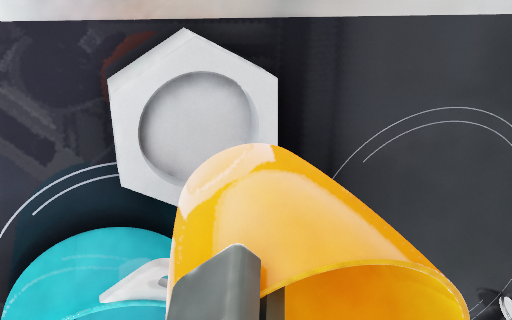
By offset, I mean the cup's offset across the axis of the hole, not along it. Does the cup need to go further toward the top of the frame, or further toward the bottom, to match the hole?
Further toward the top
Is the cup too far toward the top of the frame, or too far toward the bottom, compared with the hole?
Too far toward the bottom
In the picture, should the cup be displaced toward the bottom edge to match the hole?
No
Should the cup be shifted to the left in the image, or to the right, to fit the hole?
It should be shifted to the left.
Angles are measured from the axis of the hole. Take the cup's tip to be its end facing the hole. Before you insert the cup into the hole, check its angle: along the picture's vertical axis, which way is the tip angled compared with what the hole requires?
Up
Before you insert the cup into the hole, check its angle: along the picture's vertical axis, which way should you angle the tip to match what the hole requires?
Down
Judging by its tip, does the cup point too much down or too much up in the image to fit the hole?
up
